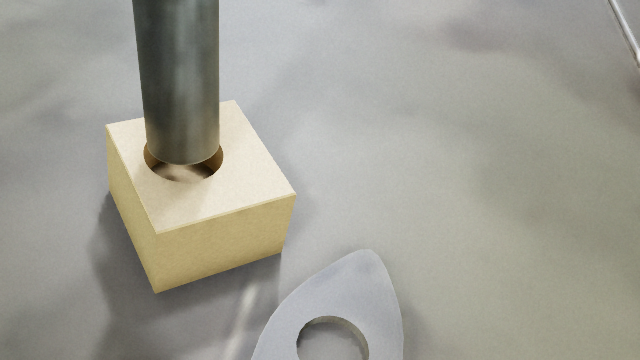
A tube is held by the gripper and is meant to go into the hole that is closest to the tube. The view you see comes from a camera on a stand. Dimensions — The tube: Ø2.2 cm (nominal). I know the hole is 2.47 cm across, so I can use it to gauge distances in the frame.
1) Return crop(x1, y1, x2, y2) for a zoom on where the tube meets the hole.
crop(40, 0, 300, 260)
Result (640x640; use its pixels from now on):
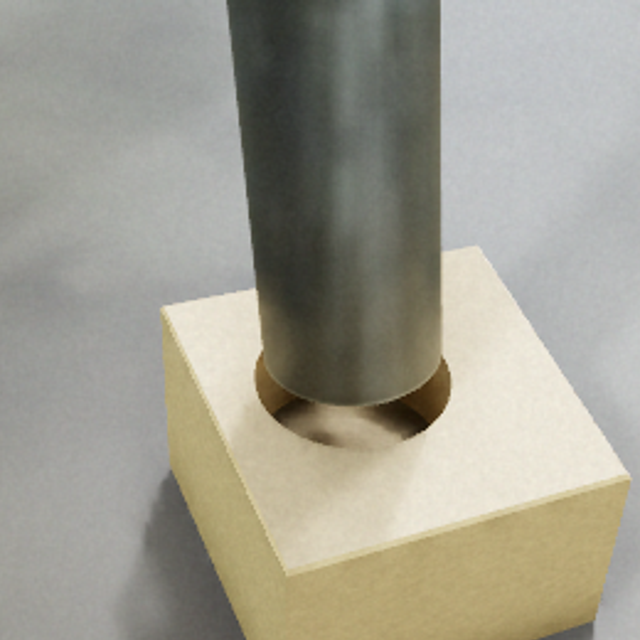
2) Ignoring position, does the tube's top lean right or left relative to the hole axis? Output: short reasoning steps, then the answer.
Leading end at x=353, y=351
30 mm back along its center line: x=342, y=142
If it were straight, that would be at x=365, y=158
The difference has a component of 24.4 px left
At about 9.14 px/mm, that's 24.4 / 9.14 = 2.7 mm
Its top leans asin(2.7 / 30) = 5° that way, so its leading end points right
So: Left
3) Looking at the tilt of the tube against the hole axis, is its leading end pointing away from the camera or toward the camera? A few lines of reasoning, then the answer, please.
If it were straight, the tube would be seen about 46° from end-on
It's seen about 52° from end-on
Its top leans 52 - 46 = 6° away from the camera, so its leading end points toward the camera
So: Toward
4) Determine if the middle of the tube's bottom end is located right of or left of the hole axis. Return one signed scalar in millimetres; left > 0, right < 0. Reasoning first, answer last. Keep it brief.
Leading end at x=353, y=351, hole at x=354, y=377
Gap along the axis ≈ 4.6 mm
Pushed straight in, it lands at x=352, y=377
Its miss has a component of 2.3 px left
Scale that way ≈ 8.02 px/mm
Offset = 2.3 / 8.02 = 0.3 mm
So: 0.3
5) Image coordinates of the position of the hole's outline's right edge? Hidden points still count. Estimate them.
x=451, y=384
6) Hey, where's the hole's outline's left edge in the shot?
x=254, y=370
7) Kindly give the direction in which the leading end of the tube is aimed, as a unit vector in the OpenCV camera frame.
[-0.10, 0.75, 0.66]
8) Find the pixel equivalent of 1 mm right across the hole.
8.0
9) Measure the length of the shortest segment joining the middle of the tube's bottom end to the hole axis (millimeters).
0.3 mm
